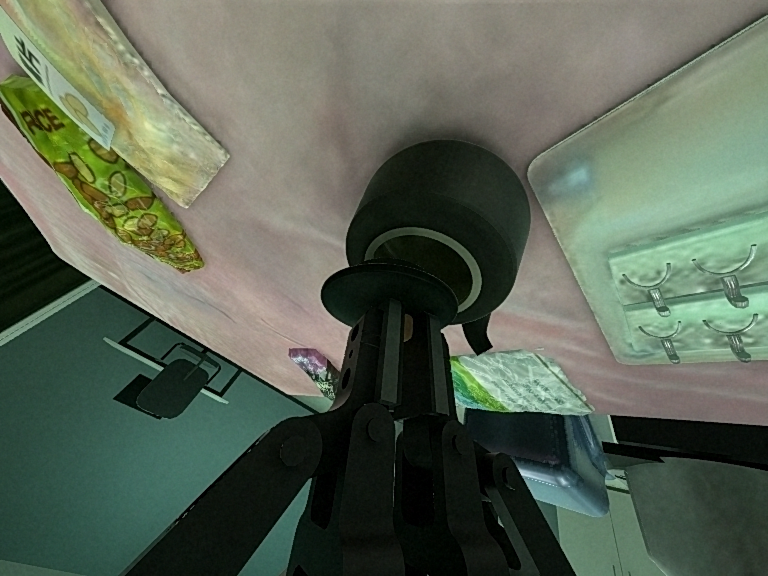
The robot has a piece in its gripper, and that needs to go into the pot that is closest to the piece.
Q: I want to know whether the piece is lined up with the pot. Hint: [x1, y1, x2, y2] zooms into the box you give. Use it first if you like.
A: [260, 110, 500, 350]
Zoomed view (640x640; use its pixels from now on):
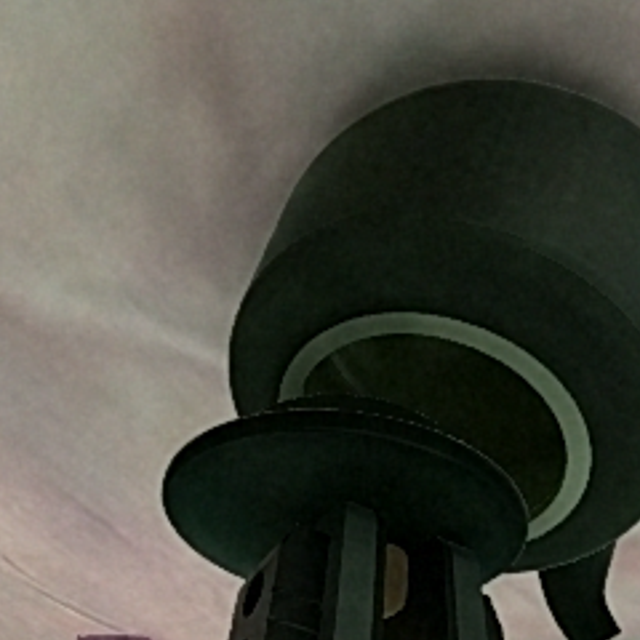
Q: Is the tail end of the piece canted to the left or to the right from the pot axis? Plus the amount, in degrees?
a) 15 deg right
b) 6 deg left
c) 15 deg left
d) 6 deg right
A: a
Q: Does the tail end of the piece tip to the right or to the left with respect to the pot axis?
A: Right
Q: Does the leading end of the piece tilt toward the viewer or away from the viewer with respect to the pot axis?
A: Toward
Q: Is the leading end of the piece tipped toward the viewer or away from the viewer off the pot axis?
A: Toward
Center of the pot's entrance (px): [421, 451]
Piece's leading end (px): [348, 470]
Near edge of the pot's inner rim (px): [472, 347]
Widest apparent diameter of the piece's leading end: 238 px
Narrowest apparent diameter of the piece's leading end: 133 px
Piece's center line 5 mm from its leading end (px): [345, 494]
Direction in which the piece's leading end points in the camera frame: [0.12, -0.83, 0.55]
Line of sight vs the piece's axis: 56 deg
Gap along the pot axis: 9.9 mm
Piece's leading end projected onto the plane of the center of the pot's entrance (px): [365, 434]
